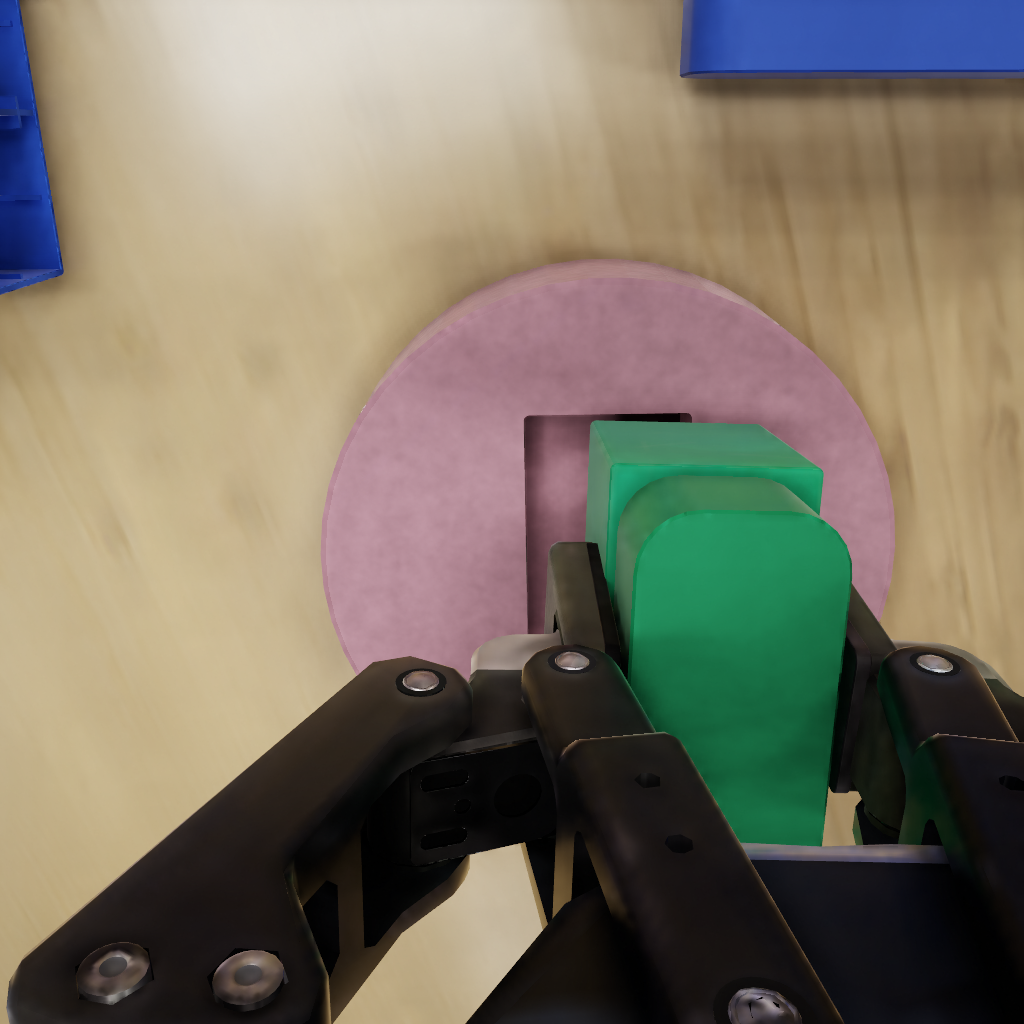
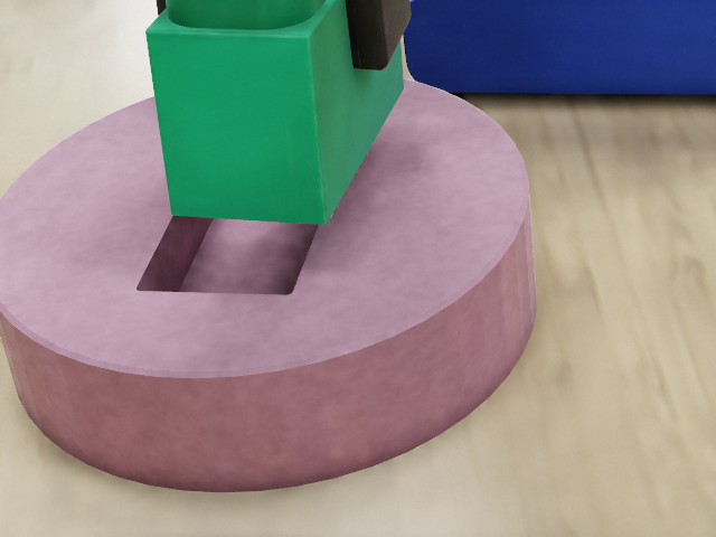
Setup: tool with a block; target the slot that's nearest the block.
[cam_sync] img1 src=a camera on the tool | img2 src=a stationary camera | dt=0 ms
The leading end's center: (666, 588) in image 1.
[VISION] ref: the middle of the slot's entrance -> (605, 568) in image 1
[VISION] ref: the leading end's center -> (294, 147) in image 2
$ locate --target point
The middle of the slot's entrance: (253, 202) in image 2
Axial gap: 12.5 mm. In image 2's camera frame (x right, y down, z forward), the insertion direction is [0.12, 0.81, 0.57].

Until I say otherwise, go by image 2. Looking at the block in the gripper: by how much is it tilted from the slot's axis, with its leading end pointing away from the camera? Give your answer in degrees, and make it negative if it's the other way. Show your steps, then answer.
Leading end at (294, 147)
30 mm back along its center line: (280, 8)
If it were straight, that would be at (273, 15)
The difference has a component of 6.3 px away from the camera
At about 2.31 px/mm, that's 6.3 / 2.31 = 2.7 mm
Its tail end leans asin(2.7 / 30) = 5° that way, so its leading end points towards the camera
So: -5
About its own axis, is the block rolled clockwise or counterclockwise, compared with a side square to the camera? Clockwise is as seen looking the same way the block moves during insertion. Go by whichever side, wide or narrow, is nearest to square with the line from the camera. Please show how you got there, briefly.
Across its leading end, its midline runs from (222, 144) to (368, 151)
Square to the camera, that would run from (218, 155) to (370, 140)
So it's rolled about 19° clockwise
So: clockwise
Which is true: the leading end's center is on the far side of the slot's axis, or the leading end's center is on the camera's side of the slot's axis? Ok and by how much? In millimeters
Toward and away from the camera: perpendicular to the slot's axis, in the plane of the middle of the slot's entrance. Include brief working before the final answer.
Image 2: leading end at (294, 147), slot at (253, 202)
Image 1: leading end at (666, 588), slot at (605, 568)
Let g be the gap along the axis, d the offset away from image 2's camera, and s the offset to the right in image 2
s ≈ 10.2 mm
In image 2 it looks 9.3 mm out along the axis: 0.85 g + 0.53 d - 0.01 s = 9.3
In image 1 it looks 5.4 mm out along the axis: 0.41 g - 0.9 d - 0.15 s = 5.4
Solving: g = 12.4 mm, d = -2.1 mm
So: camera's side, 2.1 mm
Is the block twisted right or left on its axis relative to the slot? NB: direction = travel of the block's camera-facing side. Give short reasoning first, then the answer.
Across its leading end, its midline runs from (222, 144) to (368, 151)
Matched to the slot, that would run from (221, 145) to (369, 149)
So it's rolled about 3° left
So: left
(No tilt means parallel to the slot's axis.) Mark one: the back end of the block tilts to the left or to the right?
right
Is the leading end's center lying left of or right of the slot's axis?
right
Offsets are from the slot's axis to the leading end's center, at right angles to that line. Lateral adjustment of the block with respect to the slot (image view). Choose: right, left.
Left
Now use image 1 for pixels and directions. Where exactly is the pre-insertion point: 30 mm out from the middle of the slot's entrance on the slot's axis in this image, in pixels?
(617, 638)
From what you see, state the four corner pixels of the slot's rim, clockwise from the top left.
(523, 415), (692, 412), (680, 706), (528, 708)
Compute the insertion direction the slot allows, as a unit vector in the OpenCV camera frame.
[0.02, -0.35, 0.94]
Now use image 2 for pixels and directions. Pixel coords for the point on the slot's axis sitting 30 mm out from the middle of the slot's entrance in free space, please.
(230, 75)
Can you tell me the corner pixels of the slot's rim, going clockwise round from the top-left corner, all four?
(220, 122), (358, 123), (291, 295), (134, 290)
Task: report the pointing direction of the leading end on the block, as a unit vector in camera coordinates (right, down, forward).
[0.07, 0.87, 0.49]
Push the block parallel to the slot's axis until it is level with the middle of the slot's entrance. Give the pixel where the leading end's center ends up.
(302, 199)
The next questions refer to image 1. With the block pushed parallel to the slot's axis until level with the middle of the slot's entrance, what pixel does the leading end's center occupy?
(658, 561)
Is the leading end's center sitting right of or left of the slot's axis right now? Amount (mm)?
right, 10.4 mm
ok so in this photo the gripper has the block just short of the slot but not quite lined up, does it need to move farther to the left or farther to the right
farther to the left
